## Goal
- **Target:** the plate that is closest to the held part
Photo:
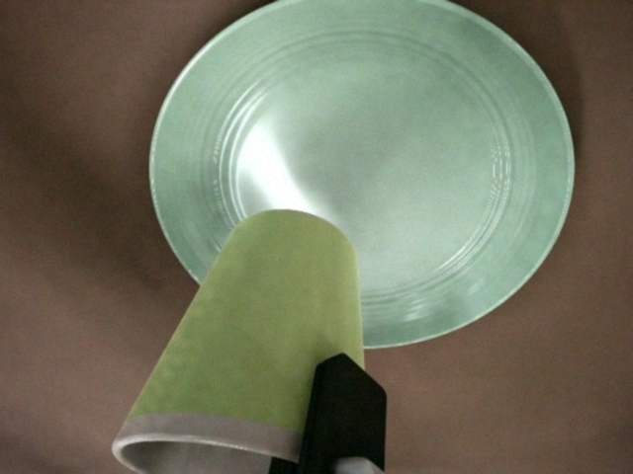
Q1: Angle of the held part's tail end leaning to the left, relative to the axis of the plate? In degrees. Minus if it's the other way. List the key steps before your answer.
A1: Leading end at (293, 252)
50 mm back along its center line: (269, 356)
If it were straight, that would be at (273, 344)
The difference has a component of 3.8 px to the left
At about 2.82 px/mm, that's 3.8 / 2.82 = 1.3 mm
Its tail end leans asin(1.3 / 50) = 1° that way, so its leading end points to the right
Final answer: 1

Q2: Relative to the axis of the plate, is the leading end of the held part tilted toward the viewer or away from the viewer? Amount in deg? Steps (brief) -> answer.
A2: Leading end at (293, 252)
50 mm back along its center line: (269, 356)
If it were straight, that would be at (273, 344)
The difference has a component of 14.7 px away from the viewer
At about 1.73 px/mm, that's 14.7 / 1.73 = 8.5 mm
Its tail end leans asin(8.5 / 50) = 10° that way, so its leading end points toward the viewer
Final answer: 10 degrees toward

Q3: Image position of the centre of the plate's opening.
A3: (350, 222)

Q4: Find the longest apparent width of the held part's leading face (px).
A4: 125

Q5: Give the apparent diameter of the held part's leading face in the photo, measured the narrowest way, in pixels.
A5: 80

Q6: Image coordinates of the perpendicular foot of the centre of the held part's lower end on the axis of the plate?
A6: (348, 257)

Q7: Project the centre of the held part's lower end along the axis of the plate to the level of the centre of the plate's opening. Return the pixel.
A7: (300, 218)
